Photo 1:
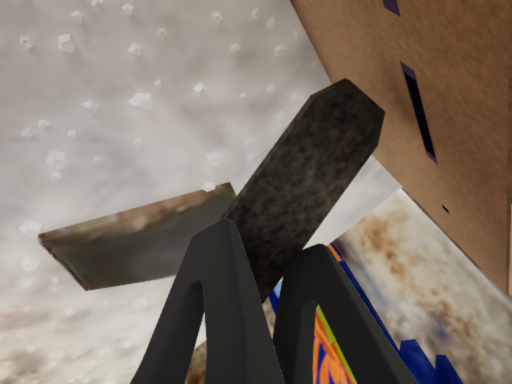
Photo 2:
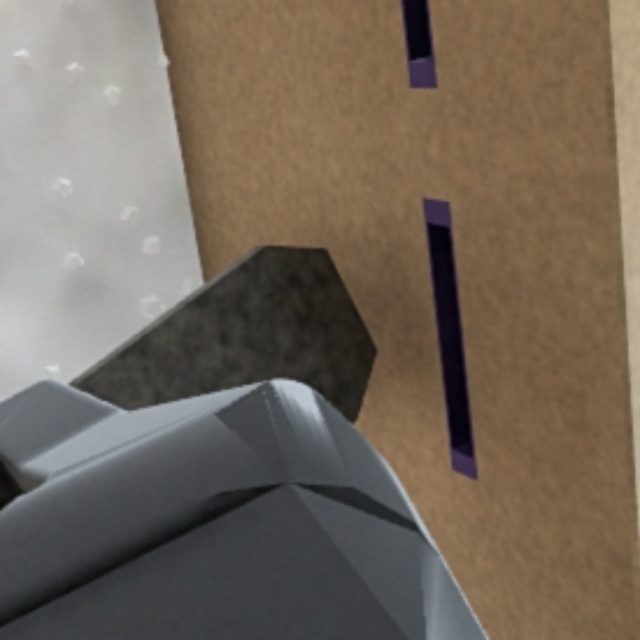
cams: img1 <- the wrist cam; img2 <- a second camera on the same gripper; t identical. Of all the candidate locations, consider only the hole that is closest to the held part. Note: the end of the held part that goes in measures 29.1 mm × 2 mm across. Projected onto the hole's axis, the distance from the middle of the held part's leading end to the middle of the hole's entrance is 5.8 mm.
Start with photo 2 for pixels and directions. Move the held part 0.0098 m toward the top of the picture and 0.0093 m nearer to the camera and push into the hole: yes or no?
No. That move goes the wrong way. Swing the held part's back end 17.9° toward the top of the picture and 2.8° further from the camera, pivoting on its leading end. Twist it 8.7° clockwise, as seen from its back end. Move the held part 0.0098 m toward the bottom of the picture and 0.0093 m nearer to the camera. Then guide it straight in.
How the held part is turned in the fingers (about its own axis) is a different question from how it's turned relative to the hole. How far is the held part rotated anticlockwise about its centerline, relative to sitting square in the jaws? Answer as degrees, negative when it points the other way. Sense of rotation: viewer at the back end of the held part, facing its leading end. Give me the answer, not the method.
1.0
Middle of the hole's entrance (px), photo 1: (421, 119)
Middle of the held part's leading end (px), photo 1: (366, 95)
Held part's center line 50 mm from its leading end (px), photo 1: (254, 248)
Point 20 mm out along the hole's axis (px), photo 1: (352, 170)
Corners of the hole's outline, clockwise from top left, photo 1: (403, 71), (415, 80), (435, 158), (425, 149)
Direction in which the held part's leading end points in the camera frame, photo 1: [0.56, -0.80, -0.22]
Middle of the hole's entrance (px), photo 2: (450, 343)
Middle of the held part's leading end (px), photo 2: (347, 300)
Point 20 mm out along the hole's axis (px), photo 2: (320, 394)
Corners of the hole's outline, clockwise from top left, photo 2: (427, 222), (449, 226), (473, 459), (452, 449)
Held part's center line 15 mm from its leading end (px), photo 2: (272, 365)
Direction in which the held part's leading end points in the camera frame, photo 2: [0.72, -0.54, 0.44]
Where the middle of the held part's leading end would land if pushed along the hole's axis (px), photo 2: (381, 287)
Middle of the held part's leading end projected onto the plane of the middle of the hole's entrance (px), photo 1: (385, 80)
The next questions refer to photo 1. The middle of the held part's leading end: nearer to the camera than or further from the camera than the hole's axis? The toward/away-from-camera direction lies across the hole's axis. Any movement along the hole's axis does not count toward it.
Further
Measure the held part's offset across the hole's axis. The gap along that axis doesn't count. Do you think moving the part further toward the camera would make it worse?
No
